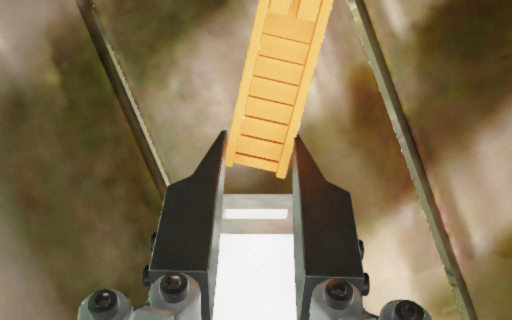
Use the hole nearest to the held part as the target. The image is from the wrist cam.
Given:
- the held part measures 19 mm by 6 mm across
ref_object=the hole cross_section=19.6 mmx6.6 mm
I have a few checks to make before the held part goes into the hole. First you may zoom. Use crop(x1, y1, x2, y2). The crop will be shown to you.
crop(90, 30, 380, 320)
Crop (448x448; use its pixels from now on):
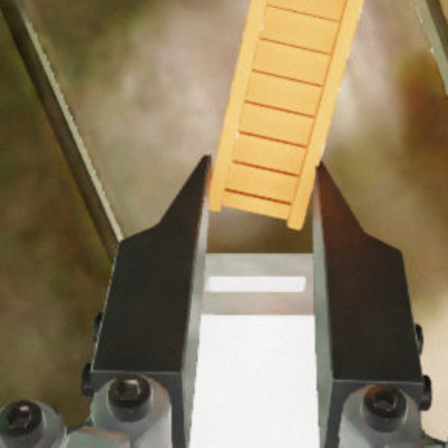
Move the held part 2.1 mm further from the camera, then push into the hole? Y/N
No. That move goes the wrong way. Swing the held part's back end 15.4 degrees to the left and 3.8 degrees further from the camera, pivoting on its leading end. Twist it 4.4 degrees clockwise, as seen from its back end. Shift the held part 2.1 mm nearer to the camera. Then guide it straight in.
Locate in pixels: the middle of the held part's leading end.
(253, 214)
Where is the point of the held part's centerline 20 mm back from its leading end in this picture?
(277, 118)
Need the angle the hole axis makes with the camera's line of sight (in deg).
64.0 degrees
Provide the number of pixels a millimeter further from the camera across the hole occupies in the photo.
2.2
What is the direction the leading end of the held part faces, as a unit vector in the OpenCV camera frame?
[-0.22, 0.89, 0.40]
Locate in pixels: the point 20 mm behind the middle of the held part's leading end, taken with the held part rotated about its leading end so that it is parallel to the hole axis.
(248, 114)
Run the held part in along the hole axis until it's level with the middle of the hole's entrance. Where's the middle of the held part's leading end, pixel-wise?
(257, 279)
